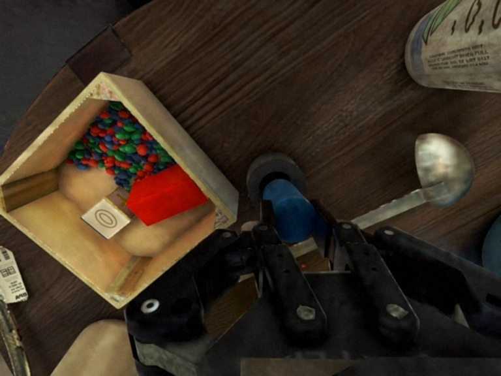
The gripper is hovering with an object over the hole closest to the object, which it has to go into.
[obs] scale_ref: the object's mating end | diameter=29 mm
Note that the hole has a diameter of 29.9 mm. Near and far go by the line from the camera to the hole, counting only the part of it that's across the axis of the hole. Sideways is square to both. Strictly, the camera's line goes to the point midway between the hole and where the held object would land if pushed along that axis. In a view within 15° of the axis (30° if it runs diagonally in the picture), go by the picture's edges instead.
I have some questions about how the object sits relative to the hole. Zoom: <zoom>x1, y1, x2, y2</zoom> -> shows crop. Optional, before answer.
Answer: <zoom>210, 150, 320, 260</zoom>
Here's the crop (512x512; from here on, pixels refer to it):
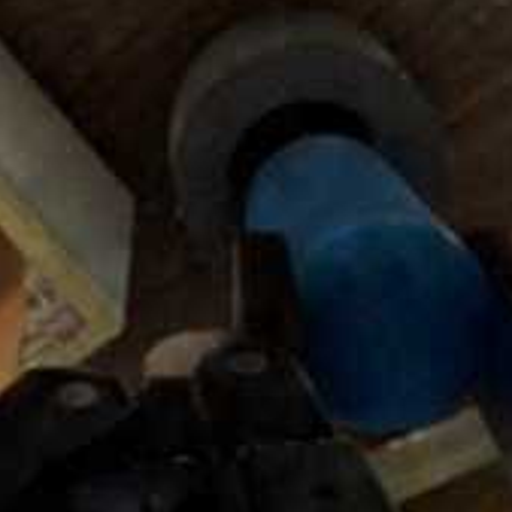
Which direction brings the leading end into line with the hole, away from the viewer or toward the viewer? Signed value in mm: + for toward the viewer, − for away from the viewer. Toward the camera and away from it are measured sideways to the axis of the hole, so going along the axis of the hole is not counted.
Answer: 6
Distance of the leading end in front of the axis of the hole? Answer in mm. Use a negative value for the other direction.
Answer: -6
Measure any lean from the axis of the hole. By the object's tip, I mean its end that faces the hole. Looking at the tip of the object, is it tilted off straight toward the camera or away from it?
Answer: Away
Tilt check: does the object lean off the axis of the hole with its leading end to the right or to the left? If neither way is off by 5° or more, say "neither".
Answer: neither
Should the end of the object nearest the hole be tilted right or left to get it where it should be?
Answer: right
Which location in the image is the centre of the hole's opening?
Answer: [309, 180]
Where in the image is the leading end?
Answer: [323, 212]
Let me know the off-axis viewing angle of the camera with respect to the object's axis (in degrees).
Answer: 17
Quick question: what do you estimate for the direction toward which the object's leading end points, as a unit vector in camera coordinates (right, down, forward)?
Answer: [-0.03, -0.23, 0.97]
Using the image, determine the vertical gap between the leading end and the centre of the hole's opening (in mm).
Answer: 2
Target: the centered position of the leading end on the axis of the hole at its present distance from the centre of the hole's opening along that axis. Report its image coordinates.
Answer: [310, 183]
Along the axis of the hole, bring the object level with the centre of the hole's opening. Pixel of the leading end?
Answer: [322, 209]
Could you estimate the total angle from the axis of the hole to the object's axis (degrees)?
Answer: 5
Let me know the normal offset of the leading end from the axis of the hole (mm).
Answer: 6
